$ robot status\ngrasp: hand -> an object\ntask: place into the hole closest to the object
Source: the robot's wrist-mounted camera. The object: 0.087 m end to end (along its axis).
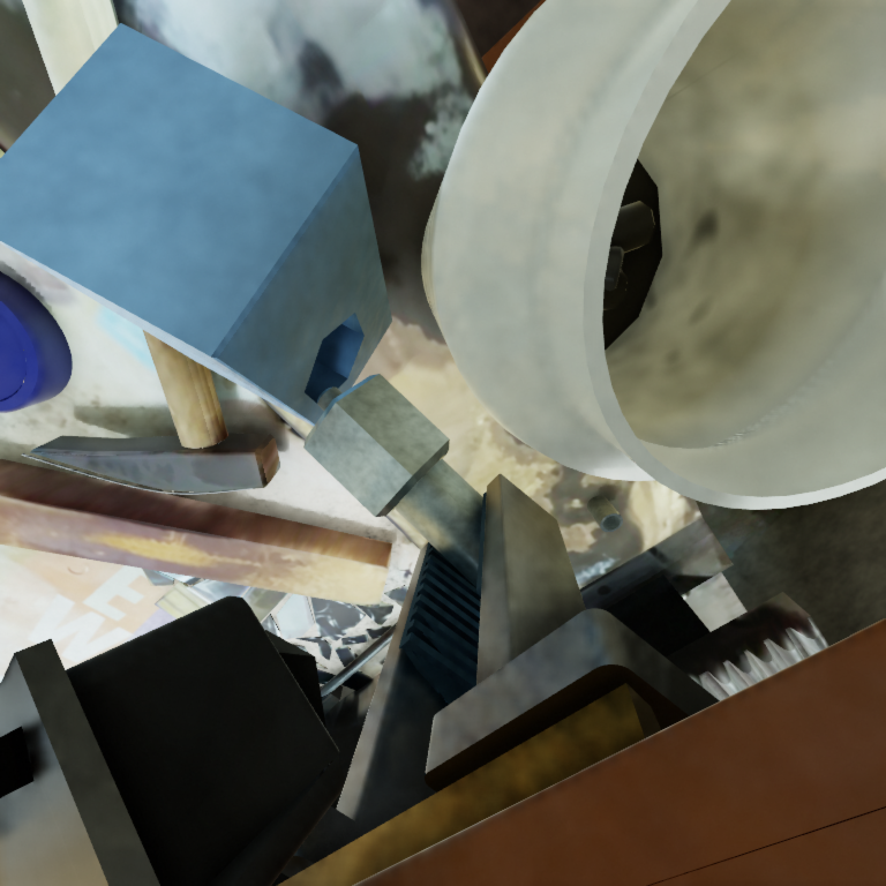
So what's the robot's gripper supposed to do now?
Tilt the object's tail end 15 degrees toward the top of the picture, pivoting on its leading end. Move the object 11 mm toward the top of the picture and 15 mm to the far side. Then push it straight in.
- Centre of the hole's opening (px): (336, 361)
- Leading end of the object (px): (325, 394)
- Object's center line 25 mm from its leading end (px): (383, 449)
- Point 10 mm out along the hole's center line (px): (361, 375)
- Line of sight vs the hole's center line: 68 degrees
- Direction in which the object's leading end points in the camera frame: [-0.73, -0.68, 0.05]
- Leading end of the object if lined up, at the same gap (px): (355, 371)
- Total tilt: 15 degrees
